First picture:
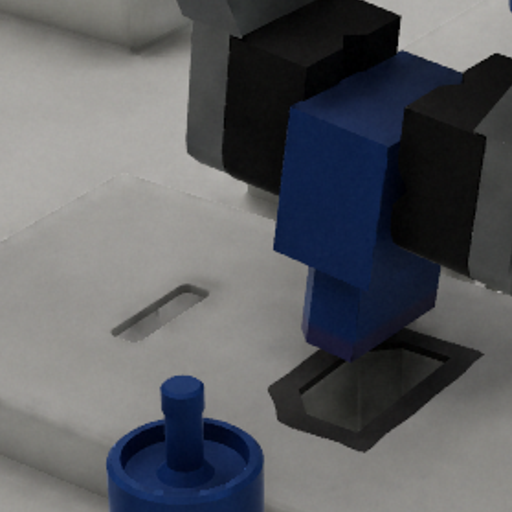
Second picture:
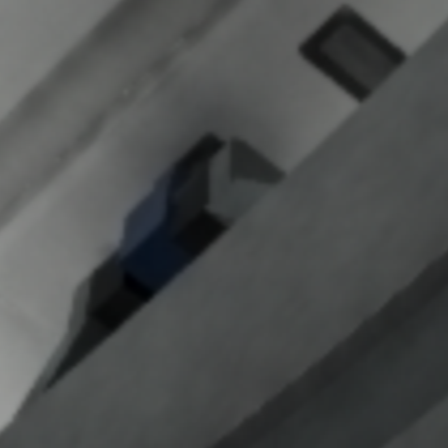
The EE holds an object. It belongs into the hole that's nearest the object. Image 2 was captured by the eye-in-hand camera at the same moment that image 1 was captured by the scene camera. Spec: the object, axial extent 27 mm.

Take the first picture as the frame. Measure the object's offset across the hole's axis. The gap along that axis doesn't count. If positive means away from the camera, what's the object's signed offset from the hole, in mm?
+6.2 mm

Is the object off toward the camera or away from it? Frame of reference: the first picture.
away

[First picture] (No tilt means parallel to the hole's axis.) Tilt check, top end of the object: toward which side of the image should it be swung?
Left

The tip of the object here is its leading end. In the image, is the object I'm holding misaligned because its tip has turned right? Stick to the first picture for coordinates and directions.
No

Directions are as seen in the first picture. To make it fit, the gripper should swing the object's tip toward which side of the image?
Right
